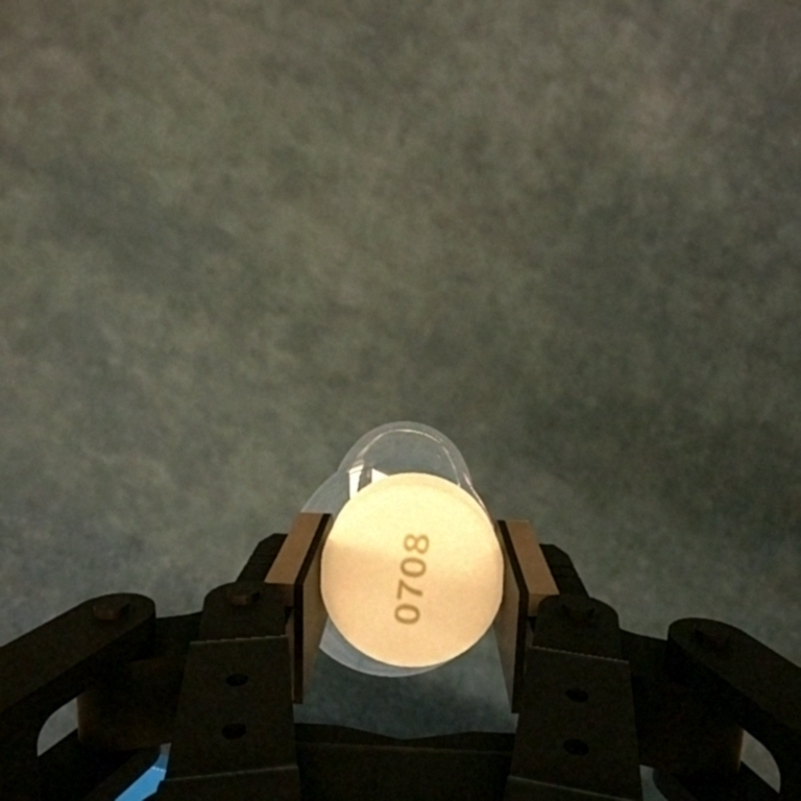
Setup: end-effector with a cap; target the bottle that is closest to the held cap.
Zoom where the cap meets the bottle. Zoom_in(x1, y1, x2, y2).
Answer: zoom_in(240, 301, 740, 801)
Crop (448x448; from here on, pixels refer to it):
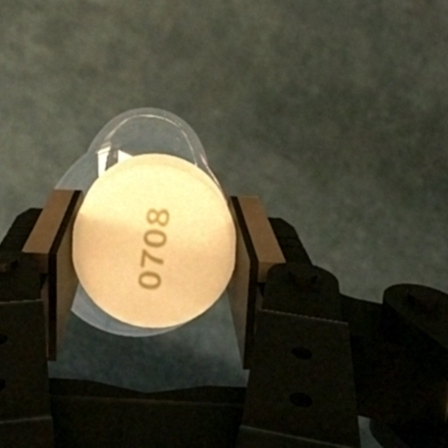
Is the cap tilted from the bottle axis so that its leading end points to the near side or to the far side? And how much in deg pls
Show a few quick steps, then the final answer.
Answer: If it were straight, the cap would be seen about 15° from end-on
It's seen about 16° from end-on
Its tail end leans 16 - 15 = 1° to the far side, so its leading end points to the near side
Final answer: 1° to the near side
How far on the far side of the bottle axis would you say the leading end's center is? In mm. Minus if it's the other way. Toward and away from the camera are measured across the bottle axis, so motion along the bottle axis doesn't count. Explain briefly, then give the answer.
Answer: Leading end at [154, 226], bottle at [131, 277]
Gap along the axis ≈ 7.7 mm
Pushed straight on, it lands at [154, 218]
Its miss has a component of 61.3 px to the near side
Scale that way ≈ 3.9 px/mm
Offset = 61.3 / 3.9 = 15.7 mm
Final answer: -15.7
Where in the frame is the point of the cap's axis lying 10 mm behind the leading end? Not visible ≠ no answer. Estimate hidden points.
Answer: [154, 239]
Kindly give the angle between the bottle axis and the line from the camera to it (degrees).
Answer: 20
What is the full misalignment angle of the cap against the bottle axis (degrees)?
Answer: 1
